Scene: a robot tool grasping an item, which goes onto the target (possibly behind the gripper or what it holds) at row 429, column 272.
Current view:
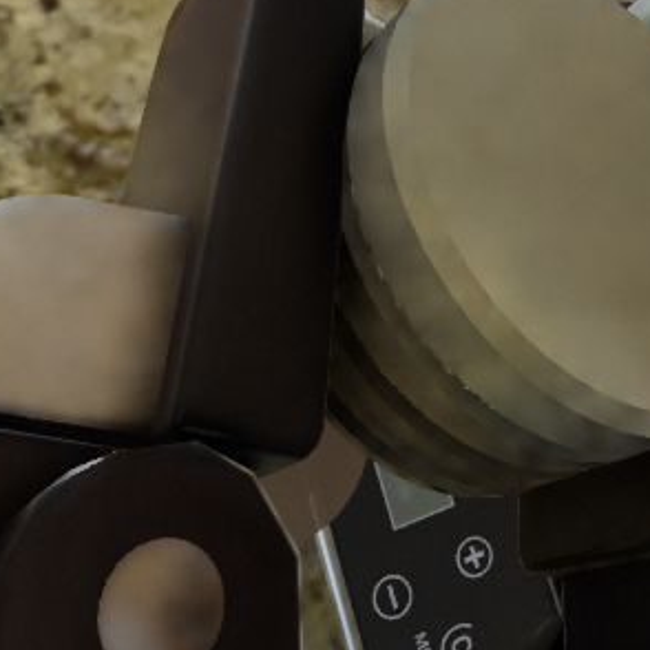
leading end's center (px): (450,267)
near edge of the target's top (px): (164,465)
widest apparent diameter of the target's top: 232 px
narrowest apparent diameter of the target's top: 204 px
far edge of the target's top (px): (366,397)
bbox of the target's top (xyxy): [162, 318, 369, 550]
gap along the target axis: 50.3 mm
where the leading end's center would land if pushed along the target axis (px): (221,363)

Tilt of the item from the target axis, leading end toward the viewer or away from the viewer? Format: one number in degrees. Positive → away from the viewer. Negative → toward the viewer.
-7

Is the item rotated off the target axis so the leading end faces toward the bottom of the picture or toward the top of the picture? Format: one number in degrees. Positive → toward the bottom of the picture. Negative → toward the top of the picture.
+7

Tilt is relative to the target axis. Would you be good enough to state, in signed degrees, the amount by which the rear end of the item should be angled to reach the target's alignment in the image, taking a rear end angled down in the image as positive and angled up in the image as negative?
+7°

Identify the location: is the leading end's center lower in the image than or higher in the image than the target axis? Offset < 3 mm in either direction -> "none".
higher

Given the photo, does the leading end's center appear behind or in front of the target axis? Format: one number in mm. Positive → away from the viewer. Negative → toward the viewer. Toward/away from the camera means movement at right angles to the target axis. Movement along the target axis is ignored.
-4.1
